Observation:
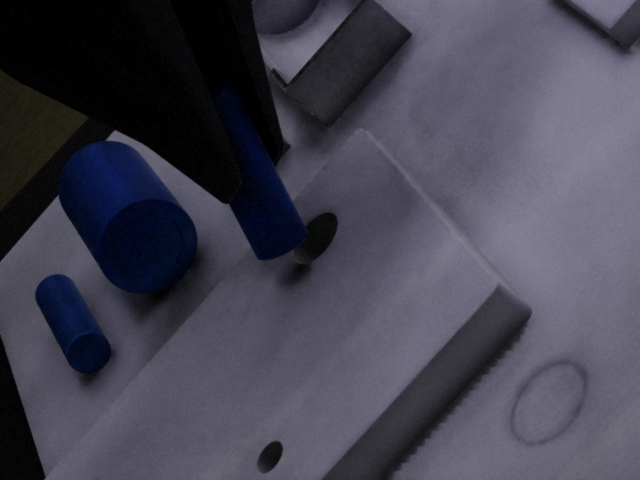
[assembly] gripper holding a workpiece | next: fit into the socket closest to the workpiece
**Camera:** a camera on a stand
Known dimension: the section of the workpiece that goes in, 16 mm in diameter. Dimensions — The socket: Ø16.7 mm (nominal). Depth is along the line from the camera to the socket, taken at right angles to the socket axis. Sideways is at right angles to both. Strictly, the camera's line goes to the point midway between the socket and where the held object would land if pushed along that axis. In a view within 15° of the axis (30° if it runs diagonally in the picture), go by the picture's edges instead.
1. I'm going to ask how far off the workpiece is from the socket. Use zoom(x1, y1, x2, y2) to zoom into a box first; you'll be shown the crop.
zoom(130, 40, 400, 310)
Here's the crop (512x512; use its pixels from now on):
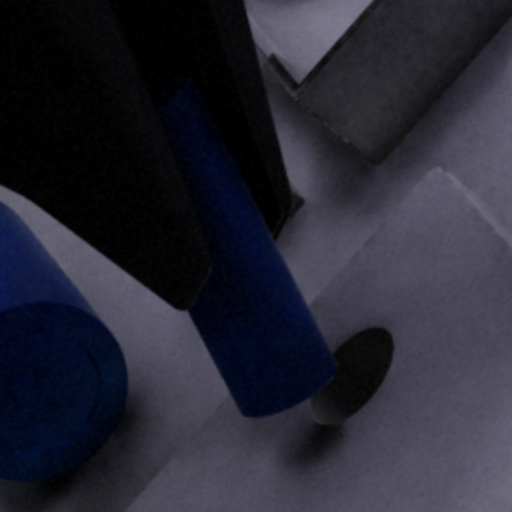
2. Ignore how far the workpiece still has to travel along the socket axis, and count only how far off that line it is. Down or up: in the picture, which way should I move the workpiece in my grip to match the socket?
up
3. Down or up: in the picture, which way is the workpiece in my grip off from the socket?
down
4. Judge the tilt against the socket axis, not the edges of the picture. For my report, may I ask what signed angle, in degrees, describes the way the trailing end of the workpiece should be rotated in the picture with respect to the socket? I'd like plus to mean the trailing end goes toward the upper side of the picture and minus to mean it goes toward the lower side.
-24°
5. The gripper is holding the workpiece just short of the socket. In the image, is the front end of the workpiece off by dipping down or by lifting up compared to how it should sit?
down
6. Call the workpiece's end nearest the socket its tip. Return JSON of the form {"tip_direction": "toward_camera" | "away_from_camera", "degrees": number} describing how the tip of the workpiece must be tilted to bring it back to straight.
{"tip_direction": "away_from_camera", "degrees": 12}
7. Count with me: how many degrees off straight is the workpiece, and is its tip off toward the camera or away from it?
12 degrees, toward the camera.
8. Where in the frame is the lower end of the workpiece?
(290, 391)
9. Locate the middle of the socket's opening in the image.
(350, 375)
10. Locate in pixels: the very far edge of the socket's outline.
(328, 358)
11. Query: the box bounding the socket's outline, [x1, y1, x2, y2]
[309, 327, 392, 423]
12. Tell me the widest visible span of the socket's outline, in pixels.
113 px
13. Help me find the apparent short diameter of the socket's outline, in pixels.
56 px
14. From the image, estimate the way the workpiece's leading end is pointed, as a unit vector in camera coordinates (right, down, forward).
[0.44, 0.85, 0.28]
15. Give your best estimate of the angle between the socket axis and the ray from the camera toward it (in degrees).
60°
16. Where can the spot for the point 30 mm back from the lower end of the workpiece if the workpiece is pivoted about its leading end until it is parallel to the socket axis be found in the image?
(145, 281)
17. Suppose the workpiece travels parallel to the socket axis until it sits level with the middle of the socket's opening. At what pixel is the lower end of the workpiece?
(324, 417)
